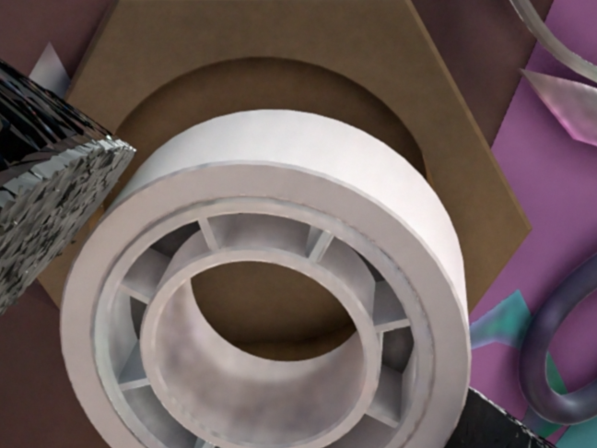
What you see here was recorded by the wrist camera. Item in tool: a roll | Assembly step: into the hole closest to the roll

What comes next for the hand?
Tilt the roll's rear end 7° to the right, pivoting on its leading end. Shift the roll 3.1 mm to the left. Then push it straight in.

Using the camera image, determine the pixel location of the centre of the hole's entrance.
(262, 227)

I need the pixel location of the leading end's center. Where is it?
(279, 280)

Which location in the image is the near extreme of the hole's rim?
(269, 56)

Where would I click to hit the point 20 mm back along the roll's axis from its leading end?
(258, 355)

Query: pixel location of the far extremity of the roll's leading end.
(272, 431)

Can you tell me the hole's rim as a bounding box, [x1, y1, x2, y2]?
[90, 56, 438, 379]

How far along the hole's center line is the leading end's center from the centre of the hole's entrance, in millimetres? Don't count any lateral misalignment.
21.0 mm

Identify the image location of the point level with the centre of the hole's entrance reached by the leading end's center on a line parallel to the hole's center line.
(281, 223)

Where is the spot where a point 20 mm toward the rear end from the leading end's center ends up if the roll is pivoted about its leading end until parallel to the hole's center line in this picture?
(278, 352)
